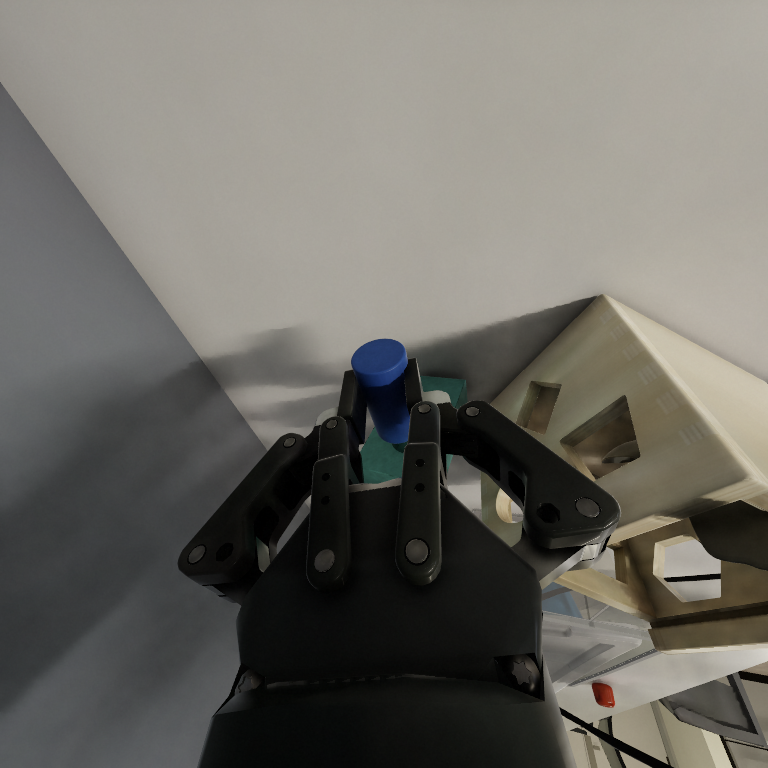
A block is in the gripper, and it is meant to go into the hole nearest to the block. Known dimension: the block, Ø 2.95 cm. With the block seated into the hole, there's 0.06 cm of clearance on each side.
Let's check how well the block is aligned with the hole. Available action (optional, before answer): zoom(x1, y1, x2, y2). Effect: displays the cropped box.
zoom(290, 310, 500, 520)
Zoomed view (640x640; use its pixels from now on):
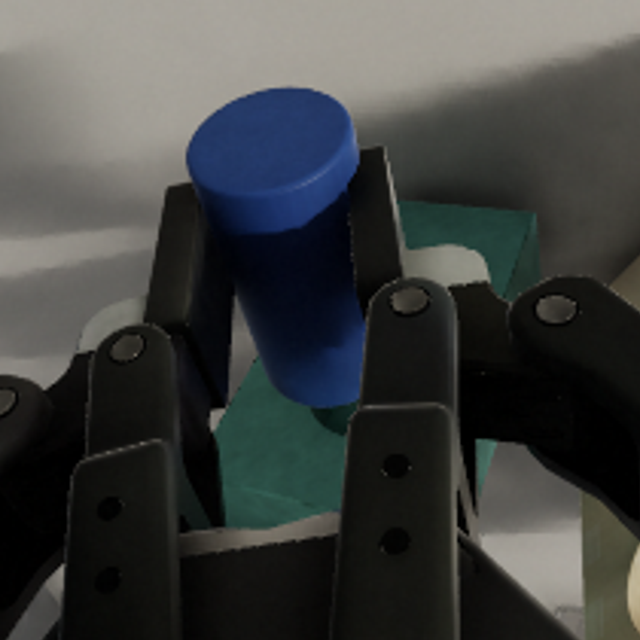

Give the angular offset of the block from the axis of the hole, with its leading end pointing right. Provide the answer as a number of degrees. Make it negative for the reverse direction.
0.0

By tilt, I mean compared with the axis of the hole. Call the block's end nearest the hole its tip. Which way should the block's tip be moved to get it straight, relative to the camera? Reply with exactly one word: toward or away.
toward

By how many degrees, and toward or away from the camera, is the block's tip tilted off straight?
4.9 degrees, away from the camera.

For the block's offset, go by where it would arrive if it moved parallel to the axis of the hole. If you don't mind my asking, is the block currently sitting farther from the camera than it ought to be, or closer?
closer

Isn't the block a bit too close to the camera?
Yes

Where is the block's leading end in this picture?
[330, 351]

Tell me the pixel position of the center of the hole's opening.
[371, 386]

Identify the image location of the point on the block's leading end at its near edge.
[345, 406]

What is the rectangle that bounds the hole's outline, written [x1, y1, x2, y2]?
[307, 337, 436, 439]

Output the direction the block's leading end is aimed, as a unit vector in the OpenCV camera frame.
[0.21, 0.71, 0.67]

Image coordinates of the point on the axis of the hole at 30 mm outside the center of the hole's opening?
[347, 294]

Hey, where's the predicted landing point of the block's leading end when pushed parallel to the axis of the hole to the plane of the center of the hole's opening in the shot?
[349, 416]

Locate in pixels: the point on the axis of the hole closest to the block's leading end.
[354, 321]
